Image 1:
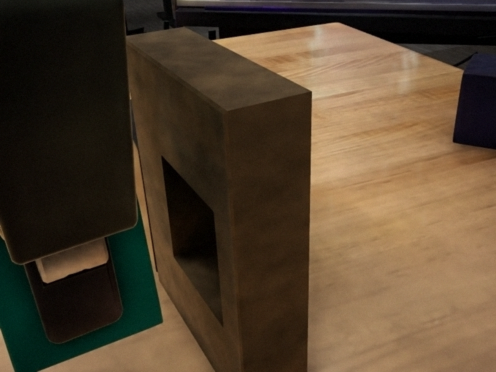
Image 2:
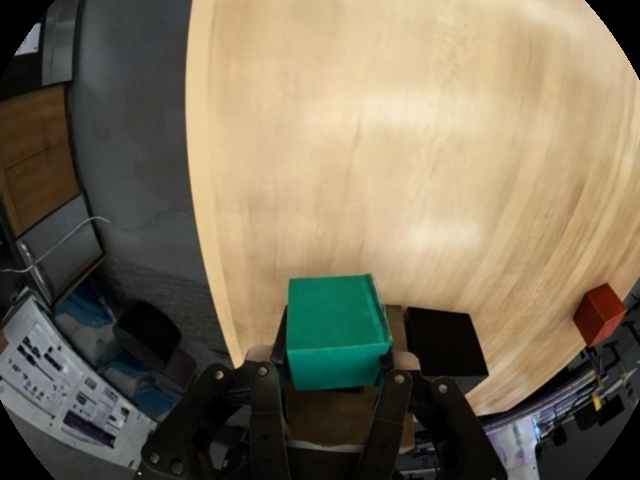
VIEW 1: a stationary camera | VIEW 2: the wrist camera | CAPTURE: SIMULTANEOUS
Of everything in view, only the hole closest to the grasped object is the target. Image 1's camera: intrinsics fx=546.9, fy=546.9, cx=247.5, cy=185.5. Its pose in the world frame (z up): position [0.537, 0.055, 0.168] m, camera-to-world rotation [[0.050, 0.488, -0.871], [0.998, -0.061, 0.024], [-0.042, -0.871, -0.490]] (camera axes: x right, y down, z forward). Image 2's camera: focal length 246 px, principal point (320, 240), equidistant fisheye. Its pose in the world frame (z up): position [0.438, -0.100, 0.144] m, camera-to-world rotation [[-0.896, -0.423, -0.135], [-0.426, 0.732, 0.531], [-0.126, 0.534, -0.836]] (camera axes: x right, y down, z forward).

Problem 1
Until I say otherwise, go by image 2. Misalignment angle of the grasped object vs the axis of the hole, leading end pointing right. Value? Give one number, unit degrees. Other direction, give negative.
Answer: 1
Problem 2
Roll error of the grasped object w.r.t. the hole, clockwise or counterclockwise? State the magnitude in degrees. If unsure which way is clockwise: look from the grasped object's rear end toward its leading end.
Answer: 11° counterclockwise
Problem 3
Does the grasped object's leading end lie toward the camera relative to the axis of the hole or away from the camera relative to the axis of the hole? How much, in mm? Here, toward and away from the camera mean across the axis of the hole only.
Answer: 8 mm toward
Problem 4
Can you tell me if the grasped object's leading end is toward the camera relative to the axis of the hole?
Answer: Yes
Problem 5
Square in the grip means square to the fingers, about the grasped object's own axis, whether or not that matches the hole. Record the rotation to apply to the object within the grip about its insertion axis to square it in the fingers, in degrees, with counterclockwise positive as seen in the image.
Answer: -9°
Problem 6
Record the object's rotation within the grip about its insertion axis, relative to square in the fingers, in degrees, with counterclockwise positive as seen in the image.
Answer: +9°
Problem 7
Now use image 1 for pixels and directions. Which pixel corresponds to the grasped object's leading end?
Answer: (130, 235)
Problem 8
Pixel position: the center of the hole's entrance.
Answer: (190, 237)
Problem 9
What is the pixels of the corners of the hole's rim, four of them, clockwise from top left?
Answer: (159, 153), (213, 211), (223, 328), (173, 257)
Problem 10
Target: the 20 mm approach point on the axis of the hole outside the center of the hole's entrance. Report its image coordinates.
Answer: (136, 255)
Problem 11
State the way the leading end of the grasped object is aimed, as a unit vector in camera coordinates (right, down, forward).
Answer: [0.88, -0.26, 0.40]
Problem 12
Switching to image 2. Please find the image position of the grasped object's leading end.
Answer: (332, 355)
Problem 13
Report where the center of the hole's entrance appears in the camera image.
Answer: (332, 360)
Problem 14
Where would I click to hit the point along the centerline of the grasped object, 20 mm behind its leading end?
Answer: (333, 336)
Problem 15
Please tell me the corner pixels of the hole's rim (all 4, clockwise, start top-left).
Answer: (303, 329), (366, 335), (365, 393), (290, 386)
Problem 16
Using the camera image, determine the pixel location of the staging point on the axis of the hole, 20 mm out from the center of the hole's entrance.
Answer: (333, 344)
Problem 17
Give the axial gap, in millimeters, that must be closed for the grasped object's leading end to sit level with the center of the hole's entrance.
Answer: 21 mm
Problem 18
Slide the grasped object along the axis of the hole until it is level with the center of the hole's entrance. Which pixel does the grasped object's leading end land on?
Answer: (331, 370)
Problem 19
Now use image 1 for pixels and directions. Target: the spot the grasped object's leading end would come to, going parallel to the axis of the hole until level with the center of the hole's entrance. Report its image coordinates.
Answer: (188, 218)
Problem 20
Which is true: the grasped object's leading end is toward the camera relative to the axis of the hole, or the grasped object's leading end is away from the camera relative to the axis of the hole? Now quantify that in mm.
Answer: 5 mm toward
